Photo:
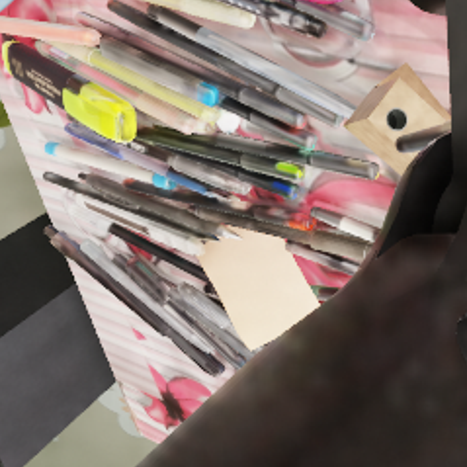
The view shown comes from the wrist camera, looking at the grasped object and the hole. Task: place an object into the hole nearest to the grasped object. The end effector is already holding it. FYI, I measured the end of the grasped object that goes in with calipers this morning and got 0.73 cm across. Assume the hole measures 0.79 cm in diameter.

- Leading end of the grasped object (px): (400, 145)
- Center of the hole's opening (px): (396, 119)
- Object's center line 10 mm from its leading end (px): (418, 141)
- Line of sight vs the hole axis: 22°
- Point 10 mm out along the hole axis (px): (406, 116)
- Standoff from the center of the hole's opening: 11.1 mm
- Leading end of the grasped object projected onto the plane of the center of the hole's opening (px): (389, 147)
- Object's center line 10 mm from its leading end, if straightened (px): (410, 143)
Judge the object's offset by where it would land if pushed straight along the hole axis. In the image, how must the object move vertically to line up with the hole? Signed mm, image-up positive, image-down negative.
+9.7 mm
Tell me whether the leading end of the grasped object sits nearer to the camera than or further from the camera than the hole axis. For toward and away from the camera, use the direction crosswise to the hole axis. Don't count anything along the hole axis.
Nearer
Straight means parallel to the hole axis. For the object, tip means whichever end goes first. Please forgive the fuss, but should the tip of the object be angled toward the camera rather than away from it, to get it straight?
No
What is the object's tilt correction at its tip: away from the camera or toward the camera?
The tip needs 21° away from the camera.
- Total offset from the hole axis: 11.1 mm
